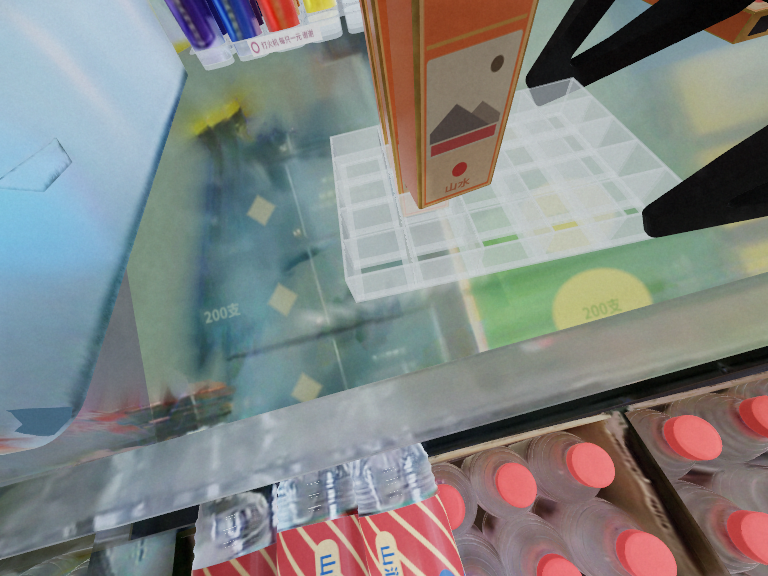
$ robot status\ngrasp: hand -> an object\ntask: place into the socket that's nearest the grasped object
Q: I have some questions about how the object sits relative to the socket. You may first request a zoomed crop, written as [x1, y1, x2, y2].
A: [260, 0, 680, 420]
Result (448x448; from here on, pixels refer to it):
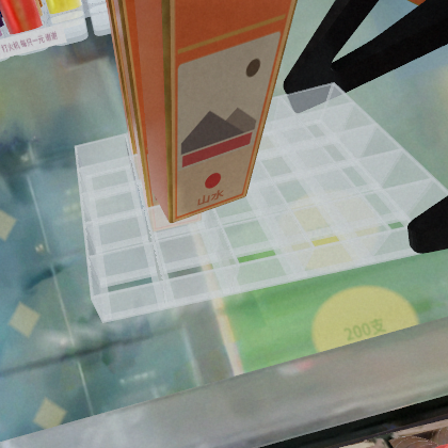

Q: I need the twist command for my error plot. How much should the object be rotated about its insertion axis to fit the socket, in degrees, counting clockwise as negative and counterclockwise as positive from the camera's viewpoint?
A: -9°

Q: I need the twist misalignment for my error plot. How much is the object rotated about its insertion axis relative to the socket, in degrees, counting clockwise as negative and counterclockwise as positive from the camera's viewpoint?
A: 9°

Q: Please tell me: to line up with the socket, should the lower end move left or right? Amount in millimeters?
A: Left, 0.4 mm

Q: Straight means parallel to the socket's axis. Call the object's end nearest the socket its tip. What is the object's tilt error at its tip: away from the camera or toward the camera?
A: The tip is off by 4° away from the camera.

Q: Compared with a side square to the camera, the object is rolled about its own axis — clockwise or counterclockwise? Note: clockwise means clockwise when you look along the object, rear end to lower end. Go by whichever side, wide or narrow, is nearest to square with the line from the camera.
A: Counterclockwise

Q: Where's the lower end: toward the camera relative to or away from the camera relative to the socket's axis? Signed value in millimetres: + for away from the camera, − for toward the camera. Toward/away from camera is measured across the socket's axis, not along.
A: -0.4

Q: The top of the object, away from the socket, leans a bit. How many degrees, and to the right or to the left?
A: 2° to the right

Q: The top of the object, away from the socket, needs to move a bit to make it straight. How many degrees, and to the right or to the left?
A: 2° to the left
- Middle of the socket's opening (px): (194, 252)
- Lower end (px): (197, 193)
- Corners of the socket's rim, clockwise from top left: (155, 242), (220, 227), (236, 263), (165, 279)
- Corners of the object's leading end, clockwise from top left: (150, 189), (223, 164), (247, 198), (169, 225)
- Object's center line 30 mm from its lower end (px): (211, 21)
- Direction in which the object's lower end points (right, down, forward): [0.12, 0.44, 0.89]

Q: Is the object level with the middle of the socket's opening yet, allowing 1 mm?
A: No
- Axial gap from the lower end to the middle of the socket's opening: 20.0 mm
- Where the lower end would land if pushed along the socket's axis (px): (195, 253)
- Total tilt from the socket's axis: 5°
